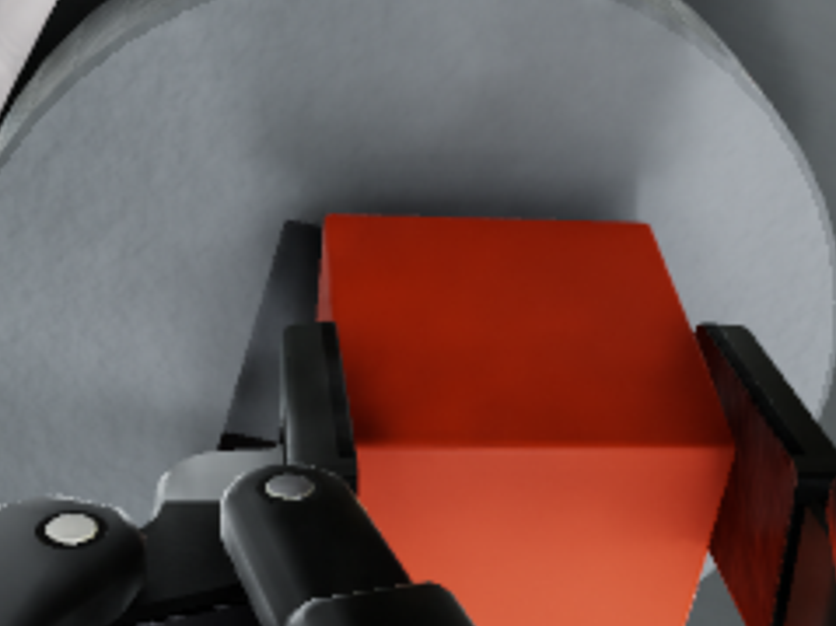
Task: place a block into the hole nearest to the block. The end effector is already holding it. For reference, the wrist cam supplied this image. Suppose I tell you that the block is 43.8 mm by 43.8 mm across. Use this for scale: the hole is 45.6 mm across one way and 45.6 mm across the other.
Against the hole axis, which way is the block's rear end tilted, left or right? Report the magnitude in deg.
1 deg left
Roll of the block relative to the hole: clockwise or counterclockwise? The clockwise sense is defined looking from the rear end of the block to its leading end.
Counterclockwise
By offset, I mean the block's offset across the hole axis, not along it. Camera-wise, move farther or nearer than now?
Farther
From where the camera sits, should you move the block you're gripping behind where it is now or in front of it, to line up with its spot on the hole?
Behind
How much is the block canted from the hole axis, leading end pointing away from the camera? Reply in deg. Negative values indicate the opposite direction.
-6
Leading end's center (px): (469, 343)
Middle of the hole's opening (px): (396, 383)
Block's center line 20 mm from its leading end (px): (489, 441)
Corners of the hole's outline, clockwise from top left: (285, 218), (595, 286), (493, 525), (210, 474)
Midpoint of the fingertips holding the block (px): (508, 392)
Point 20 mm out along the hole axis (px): (409, 469)
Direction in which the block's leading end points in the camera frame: [-0.06, -0.57, 0.82]
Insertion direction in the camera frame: [-0.06, -0.49, 0.87]
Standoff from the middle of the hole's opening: 4.6 mm
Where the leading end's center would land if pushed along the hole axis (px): (465, 325)
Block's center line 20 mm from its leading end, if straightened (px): (489, 430)
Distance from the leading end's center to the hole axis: 13.8 mm
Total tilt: 6 deg
